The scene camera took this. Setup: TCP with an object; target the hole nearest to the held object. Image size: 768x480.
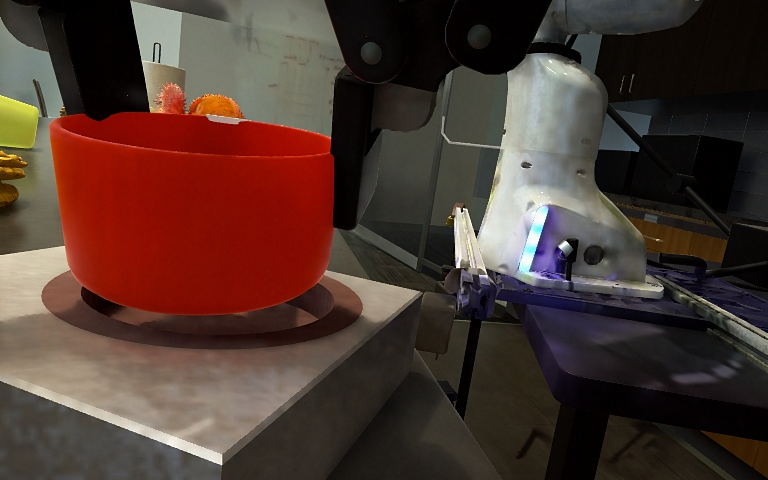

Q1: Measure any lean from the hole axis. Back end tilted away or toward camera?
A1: toward
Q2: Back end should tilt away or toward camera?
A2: away
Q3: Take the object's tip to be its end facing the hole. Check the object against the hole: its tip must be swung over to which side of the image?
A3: Left
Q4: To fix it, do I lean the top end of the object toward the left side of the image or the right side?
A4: Right side
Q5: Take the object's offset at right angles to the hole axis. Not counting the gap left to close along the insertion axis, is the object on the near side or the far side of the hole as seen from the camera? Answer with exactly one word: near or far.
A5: near
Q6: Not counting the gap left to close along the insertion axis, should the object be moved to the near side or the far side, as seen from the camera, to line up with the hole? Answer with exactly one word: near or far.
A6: far
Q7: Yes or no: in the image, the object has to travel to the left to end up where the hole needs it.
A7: No
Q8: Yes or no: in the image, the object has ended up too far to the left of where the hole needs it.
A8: Yes
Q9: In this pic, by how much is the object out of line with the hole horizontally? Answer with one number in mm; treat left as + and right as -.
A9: +2.7 mm
